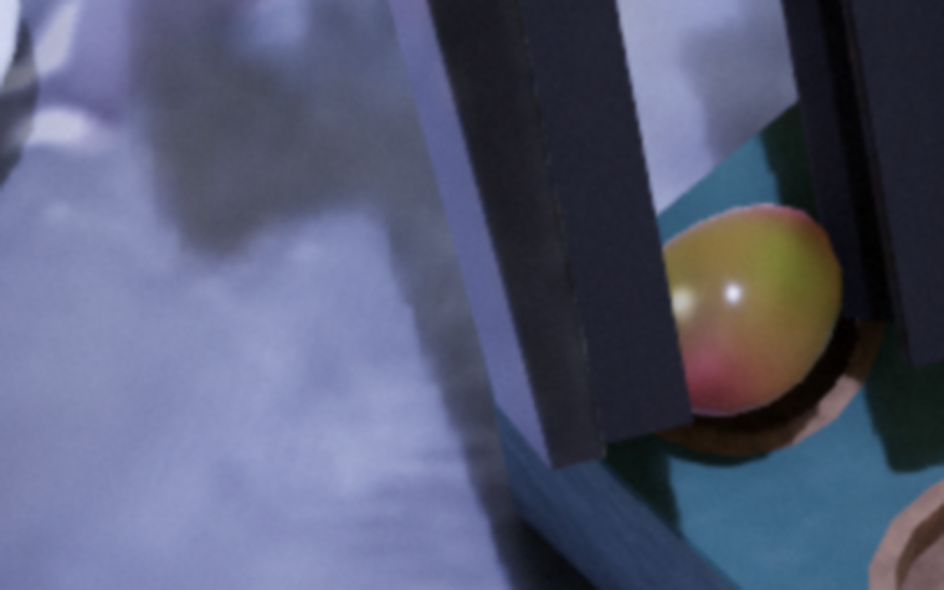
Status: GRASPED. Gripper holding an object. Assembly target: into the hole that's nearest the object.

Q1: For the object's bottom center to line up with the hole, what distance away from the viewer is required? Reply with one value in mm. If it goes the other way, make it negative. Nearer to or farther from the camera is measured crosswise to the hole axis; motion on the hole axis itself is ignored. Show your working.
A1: Bottom at (736, 318), hole at (747, 331)
Gap along the axis ≈ 11.0 mm
Pushed straight in, it lands at (741, 382)
Its miss has a component of 50.4 px toward the viewer
Scale that way ≈ 9.68 px/mm
Offset = 50.4 / 9.68 = 5.2 mm
Answer: +5.2
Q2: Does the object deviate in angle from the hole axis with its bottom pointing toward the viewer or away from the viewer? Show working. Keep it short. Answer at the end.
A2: If it were straight, the object would be seen about 31° from end-on
It's seen about 26° from end-on
Its rear end leans 31 - 26 = 5° toward the viewer, so its bottom points away from the viewer
Answer: away
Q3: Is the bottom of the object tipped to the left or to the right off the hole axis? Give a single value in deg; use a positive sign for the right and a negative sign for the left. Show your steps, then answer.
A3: Bottom at (736, 318)
10 mm back along its center line: (717, 268)
If it were straight, that would be at (732, 255)
The difference has a component of 16.0 px to the left
At about 12.11 px/mm, that's 16.0 / 12.11 = 1.3 mm
Its rear end leans asin(1.3 / 10) = 7° that way, so its bottom points to the right
Answer: +7
